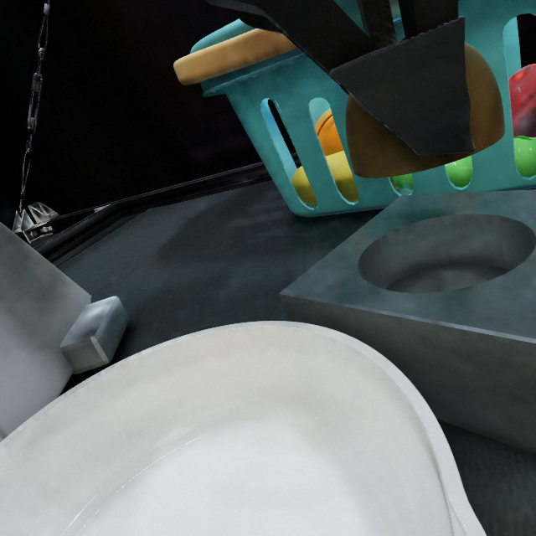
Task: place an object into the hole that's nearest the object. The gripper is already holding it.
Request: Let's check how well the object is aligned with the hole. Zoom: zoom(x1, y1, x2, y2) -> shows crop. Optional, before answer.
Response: zoom(226, 10, 536, 320)
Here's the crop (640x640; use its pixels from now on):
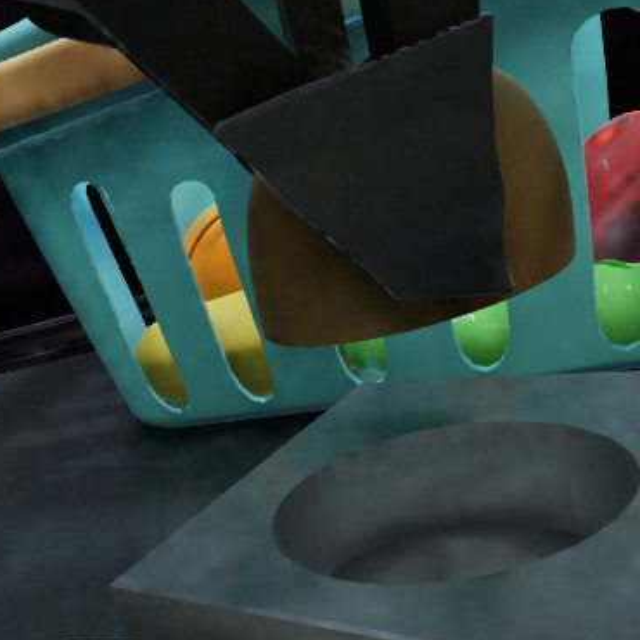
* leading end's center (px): x=410, y=296
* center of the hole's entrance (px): x=441, y=493
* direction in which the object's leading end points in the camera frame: [0.32, 0.87, 0.38]
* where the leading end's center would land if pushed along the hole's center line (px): x=436, y=449

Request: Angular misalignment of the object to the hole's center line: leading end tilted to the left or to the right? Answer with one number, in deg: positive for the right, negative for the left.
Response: 1

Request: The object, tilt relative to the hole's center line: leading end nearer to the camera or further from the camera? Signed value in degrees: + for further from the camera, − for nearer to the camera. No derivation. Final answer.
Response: -1

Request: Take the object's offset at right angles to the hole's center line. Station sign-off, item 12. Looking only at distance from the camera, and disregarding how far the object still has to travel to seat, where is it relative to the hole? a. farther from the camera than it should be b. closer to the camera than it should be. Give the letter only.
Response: a
